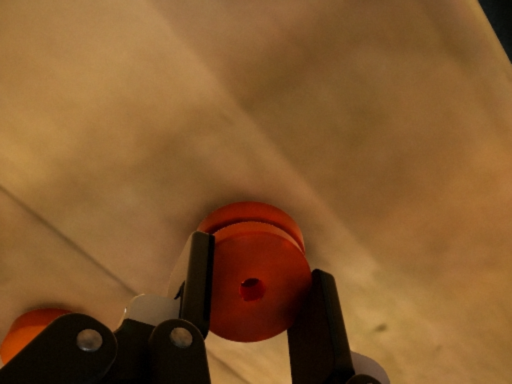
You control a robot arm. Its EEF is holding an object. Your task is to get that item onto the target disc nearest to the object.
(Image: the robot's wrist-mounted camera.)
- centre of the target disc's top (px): x=248, y=263
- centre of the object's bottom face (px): x=248, y=275
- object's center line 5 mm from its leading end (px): x=250, y=283
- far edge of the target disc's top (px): x=248, y=304
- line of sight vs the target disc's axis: 41°
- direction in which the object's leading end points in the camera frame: [-0.15, -0.30, 0.94]
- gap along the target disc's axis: 6.4 mm
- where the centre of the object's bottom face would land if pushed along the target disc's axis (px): x=248, y=262
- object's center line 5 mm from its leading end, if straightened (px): x=248, y=287
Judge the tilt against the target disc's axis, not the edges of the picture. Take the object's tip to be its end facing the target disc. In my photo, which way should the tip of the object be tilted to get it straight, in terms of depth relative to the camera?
Toward the camera
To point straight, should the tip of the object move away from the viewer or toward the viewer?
toward
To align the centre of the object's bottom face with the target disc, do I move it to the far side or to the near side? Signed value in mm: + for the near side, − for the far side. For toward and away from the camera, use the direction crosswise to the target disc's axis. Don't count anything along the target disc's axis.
-0.2
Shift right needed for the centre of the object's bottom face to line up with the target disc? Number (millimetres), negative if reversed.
+0.2
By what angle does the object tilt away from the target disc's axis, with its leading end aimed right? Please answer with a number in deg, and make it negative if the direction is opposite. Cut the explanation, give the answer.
-8
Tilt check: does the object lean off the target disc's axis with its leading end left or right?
left
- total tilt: 17°
